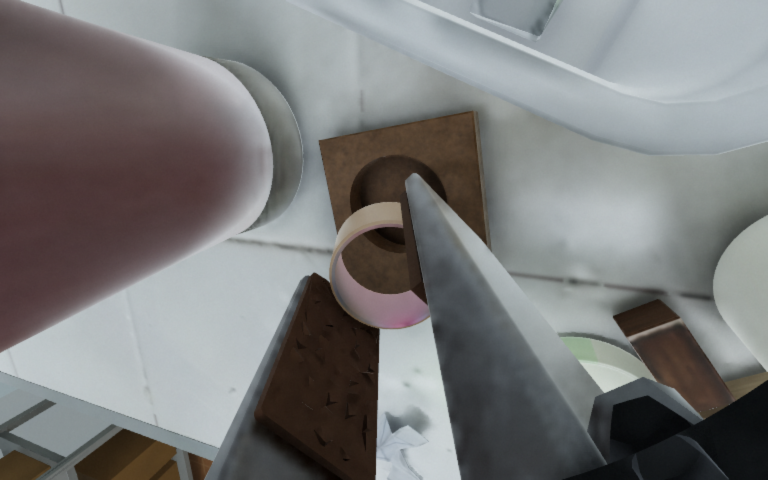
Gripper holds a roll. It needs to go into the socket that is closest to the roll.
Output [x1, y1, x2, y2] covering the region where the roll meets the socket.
[330, 160, 560, 390]
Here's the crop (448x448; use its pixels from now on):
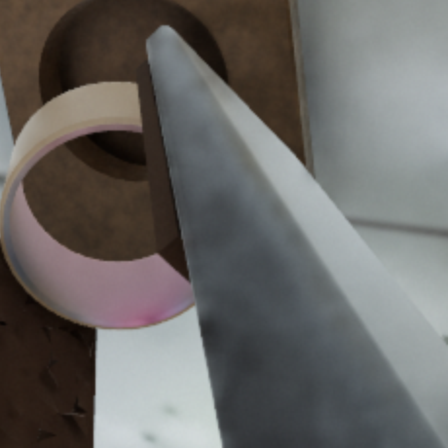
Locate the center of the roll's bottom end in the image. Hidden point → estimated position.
(116, 177)
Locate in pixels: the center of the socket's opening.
(129, 86)
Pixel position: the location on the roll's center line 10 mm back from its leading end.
(116, 207)
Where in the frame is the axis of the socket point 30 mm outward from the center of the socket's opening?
(67, 125)
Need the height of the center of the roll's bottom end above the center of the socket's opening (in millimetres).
30
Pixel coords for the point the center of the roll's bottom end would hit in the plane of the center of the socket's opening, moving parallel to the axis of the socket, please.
(168, 129)
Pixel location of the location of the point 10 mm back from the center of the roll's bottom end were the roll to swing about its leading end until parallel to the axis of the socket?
(93, 200)
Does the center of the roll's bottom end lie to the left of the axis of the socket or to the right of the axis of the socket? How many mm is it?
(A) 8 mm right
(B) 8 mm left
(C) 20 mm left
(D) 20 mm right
A
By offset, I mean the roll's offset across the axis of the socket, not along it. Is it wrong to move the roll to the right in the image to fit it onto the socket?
Yes
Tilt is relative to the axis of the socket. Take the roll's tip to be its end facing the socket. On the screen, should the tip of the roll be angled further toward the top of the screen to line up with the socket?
No
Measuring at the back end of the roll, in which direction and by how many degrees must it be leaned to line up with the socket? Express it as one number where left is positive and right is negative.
+19°
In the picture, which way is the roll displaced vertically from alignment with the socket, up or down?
Down
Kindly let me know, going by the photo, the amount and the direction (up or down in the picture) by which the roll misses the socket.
Down, 8 mm
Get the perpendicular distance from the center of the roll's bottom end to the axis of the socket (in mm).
11
